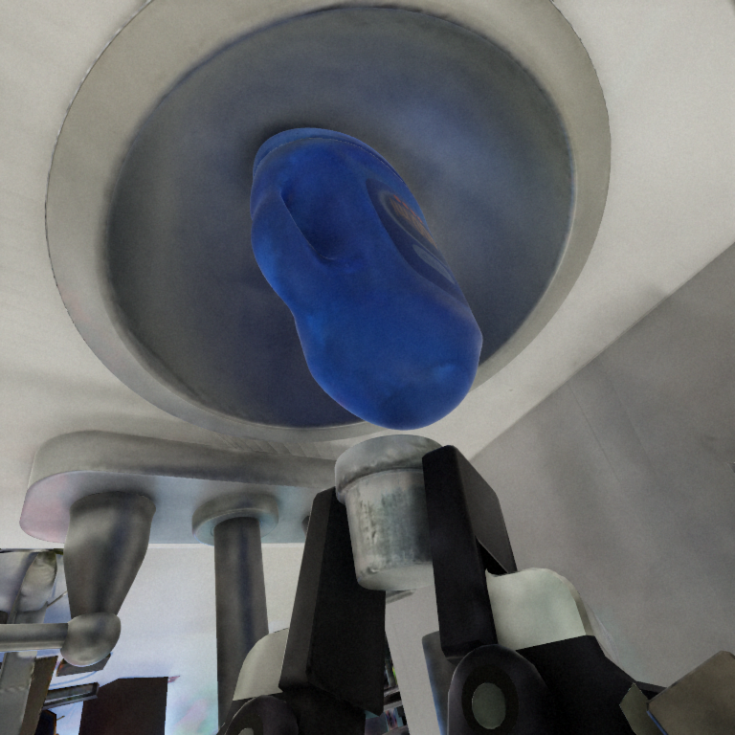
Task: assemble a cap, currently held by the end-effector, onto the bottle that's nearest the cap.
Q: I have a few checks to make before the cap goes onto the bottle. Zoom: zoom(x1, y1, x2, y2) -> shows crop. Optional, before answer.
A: zoom(270, 350, 570, 650)
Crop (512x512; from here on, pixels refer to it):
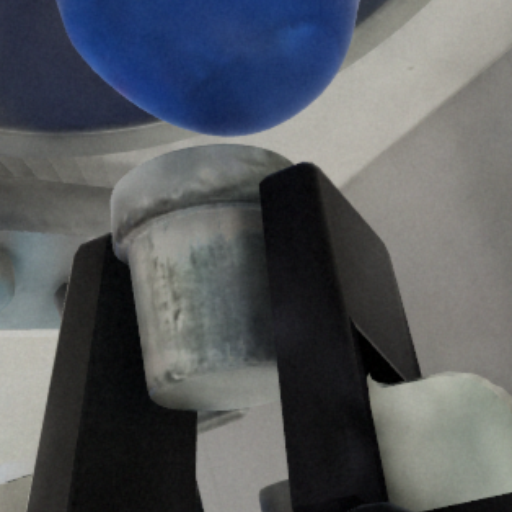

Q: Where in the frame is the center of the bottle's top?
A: x=246, y=100

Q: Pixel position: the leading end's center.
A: x=206, y=192

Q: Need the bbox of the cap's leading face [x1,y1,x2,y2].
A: [111, 141, 301, 234]

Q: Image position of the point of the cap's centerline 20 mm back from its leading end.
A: x=227, y=349

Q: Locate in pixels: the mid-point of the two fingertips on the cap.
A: x=227, y=247

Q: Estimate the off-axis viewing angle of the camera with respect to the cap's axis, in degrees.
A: 63°

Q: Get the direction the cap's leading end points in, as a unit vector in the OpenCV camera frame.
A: [-0.09, -0.76, 0.64]

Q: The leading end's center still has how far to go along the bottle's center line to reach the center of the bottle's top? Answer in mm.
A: 10.4 mm

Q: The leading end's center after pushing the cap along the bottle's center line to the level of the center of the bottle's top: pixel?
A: x=185, y=129

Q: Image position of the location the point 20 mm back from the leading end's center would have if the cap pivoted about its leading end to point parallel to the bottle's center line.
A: x=254, y=342

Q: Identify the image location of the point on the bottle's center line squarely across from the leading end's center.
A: x=271, y=162

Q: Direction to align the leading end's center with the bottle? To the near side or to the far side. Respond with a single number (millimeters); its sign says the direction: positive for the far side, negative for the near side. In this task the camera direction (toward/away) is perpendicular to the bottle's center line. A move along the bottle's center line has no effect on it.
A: -1.8

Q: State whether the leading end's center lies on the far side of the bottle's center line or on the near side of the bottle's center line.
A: far side

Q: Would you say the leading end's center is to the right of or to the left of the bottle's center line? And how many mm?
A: left, 9.5 mm

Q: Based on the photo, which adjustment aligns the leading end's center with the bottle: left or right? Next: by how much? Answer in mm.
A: right, 9.5 mm

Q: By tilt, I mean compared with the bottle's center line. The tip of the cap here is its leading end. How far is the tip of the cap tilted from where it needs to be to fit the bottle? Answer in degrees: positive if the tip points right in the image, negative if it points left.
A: +9°

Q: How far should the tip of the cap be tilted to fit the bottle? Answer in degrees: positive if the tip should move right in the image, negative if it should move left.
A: -9°

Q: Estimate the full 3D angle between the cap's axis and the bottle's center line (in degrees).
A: 9°

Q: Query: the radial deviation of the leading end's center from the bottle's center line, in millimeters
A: 9.7 mm
